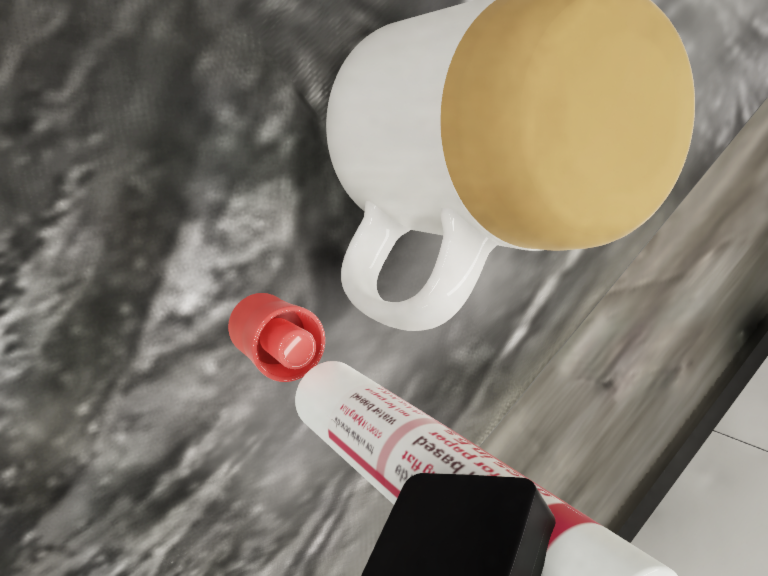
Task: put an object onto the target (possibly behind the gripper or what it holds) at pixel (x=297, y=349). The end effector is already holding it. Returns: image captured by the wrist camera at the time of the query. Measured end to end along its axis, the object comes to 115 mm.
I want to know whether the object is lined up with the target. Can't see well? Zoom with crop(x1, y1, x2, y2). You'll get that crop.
crop(200, 270, 430, 500)
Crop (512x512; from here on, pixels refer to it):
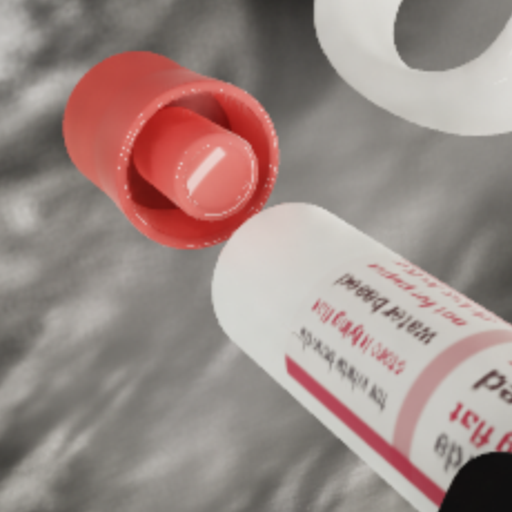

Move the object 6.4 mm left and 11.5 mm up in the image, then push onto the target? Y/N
Yes. It's already straight, so go ahead.

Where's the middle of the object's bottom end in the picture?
(283, 277)

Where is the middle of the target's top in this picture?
(217, 177)

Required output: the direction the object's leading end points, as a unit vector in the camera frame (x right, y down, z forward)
[-0.49, -0.18, 0.85]

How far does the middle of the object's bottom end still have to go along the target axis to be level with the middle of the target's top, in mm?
2.1 mm

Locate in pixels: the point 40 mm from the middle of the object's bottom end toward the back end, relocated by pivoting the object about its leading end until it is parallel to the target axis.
(479, 423)

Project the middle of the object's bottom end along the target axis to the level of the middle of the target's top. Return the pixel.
(275, 271)
